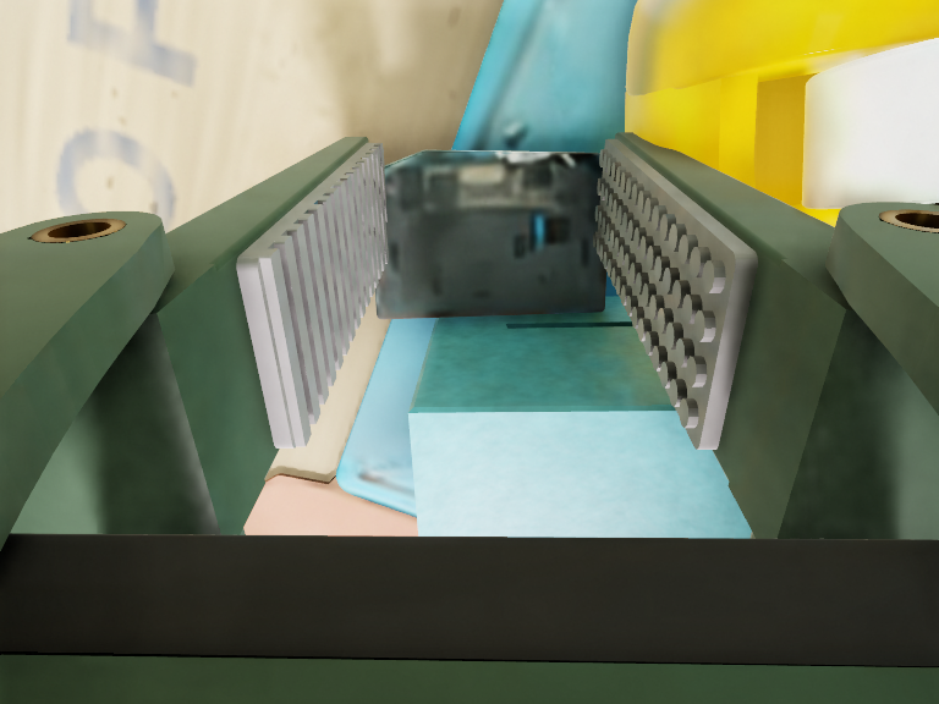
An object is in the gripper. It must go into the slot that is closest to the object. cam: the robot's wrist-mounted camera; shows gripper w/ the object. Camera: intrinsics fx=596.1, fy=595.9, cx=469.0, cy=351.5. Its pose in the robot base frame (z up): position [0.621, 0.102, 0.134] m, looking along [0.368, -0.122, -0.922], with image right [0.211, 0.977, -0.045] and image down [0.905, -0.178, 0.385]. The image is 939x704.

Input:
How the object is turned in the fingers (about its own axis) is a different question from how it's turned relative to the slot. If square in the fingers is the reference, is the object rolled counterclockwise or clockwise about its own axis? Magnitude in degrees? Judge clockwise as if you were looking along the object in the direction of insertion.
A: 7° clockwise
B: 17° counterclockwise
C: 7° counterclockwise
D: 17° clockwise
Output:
C
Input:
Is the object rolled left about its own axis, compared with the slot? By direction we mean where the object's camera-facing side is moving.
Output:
no
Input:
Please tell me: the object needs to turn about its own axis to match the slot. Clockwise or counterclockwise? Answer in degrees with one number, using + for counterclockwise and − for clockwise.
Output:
-8
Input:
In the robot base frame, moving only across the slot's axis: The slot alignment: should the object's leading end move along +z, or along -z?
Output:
+z
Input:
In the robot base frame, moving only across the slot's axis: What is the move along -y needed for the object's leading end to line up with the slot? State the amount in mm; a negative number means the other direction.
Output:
-27
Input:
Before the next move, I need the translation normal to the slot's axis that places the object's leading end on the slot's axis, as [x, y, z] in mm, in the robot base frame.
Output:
[4.9, 27.0, 5.2]
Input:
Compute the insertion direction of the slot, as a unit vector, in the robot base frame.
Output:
[0.98, -0.18, 0.00]
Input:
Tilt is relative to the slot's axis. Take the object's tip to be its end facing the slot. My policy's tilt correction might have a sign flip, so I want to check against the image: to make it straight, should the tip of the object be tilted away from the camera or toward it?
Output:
The tip should be tilted away from the camera.
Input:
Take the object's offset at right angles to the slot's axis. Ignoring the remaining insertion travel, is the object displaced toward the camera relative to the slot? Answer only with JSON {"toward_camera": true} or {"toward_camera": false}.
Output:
{"toward_camera": false}
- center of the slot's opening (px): (629, 324)
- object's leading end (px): (491, 315)
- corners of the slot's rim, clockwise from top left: (506, 323), (752, 319), (757, 324), (506, 328)
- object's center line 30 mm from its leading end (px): (489, 166)
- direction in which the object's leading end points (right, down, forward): [0.02, 0.96, 0.29]
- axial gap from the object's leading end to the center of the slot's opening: 0 mm
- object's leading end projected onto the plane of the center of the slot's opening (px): (491, 317)
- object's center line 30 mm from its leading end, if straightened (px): (488, 166)
